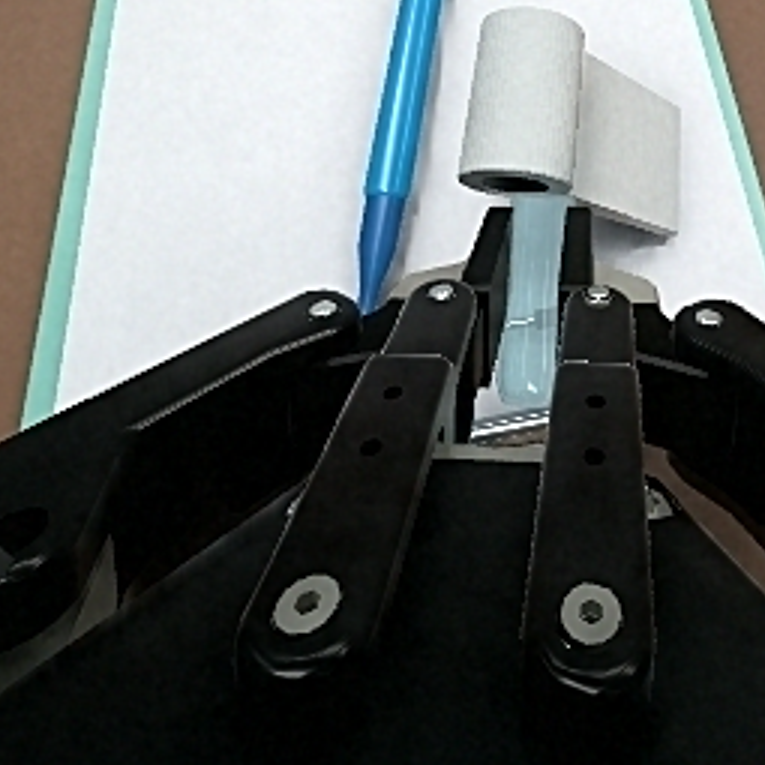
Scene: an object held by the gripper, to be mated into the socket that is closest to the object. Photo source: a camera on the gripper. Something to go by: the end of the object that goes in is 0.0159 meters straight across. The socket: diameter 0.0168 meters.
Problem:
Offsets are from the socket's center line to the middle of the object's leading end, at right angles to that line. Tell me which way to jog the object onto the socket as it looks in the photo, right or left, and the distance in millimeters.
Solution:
Left, 7.3 millimeters
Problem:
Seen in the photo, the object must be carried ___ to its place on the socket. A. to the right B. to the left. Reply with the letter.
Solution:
B
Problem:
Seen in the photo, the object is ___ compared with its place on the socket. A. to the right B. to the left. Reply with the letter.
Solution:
A
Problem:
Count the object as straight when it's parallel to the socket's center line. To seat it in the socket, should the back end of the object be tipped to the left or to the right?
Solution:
left
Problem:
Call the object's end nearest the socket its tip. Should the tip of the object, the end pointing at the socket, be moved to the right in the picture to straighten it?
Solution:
Yes
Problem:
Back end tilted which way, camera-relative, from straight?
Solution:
Away from the camera.
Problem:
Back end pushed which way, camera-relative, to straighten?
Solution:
Toward the camera.
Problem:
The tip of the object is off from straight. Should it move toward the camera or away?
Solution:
away
